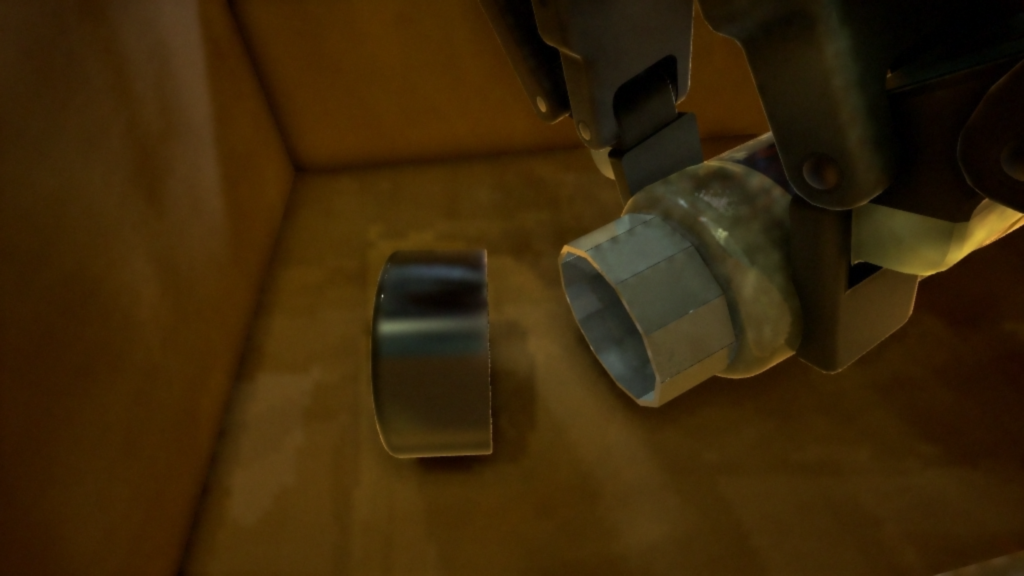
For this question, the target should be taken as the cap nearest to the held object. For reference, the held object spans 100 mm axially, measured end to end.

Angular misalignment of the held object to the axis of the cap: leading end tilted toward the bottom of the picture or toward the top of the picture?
down

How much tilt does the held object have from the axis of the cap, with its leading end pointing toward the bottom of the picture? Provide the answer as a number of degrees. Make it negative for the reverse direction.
25

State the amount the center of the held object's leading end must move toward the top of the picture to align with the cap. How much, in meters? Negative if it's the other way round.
-0.0037

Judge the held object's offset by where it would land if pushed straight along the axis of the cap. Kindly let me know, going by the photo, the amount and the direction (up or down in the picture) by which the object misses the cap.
Up, 3.7 mm

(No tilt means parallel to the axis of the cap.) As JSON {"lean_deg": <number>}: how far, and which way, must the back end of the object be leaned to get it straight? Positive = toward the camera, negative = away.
{"lean_deg": 3}
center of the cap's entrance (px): [489, 347]
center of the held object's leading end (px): [602, 326]
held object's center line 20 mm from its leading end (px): [680, 285]
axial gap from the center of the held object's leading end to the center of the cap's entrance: 0.0243 m
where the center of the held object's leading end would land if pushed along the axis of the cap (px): [488, 330]
